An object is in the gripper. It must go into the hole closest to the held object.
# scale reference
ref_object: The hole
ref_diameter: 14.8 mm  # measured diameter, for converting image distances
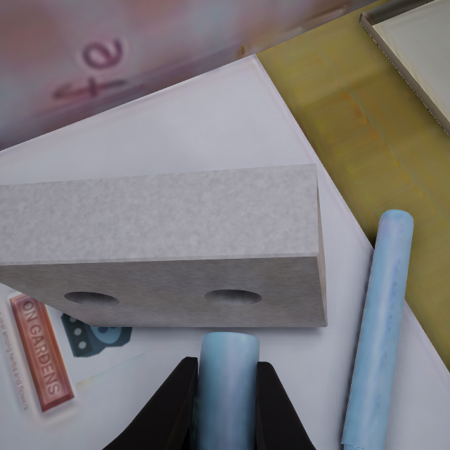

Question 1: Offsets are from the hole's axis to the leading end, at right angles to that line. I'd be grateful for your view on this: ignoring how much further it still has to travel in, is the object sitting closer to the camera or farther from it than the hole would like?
closer

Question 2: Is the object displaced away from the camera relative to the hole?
No
